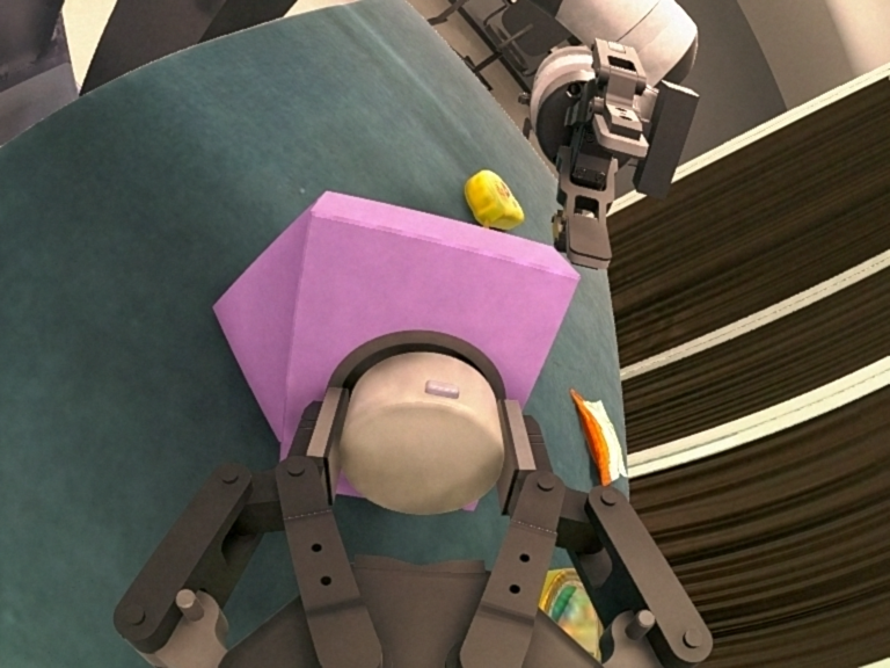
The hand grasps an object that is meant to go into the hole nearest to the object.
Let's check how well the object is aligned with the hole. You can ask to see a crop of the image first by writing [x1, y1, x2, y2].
[320, 300, 630, 610]
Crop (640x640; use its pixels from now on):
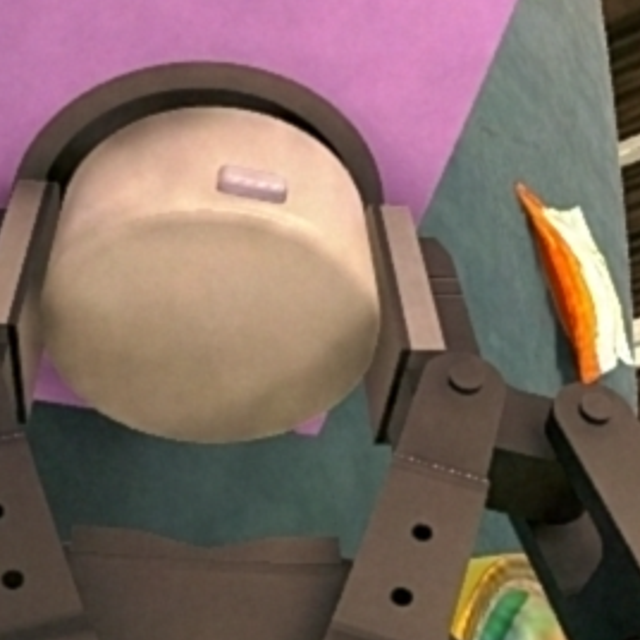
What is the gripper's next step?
Tilt the object's rear end 4 degrees right, pivoting on its leading end. Shift the object 2.6 mm left. Then slide it straight in.
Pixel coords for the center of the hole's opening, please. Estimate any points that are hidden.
[197, 227]
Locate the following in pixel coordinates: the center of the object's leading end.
[212, 234]
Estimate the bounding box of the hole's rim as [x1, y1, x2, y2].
[37, 88, 356, 340]
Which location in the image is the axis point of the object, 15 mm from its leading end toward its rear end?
[210, 292]
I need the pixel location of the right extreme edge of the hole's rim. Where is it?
[356, 215]
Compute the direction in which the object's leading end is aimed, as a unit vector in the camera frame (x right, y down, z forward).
[-0.02, -0.50, 0.87]
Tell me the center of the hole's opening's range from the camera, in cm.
17.1 cm
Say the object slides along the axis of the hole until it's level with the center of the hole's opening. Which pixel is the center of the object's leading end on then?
[211, 223]
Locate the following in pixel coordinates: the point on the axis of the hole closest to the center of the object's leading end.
[198, 239]
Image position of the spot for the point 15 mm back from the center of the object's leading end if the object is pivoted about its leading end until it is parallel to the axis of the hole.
[217, 291]
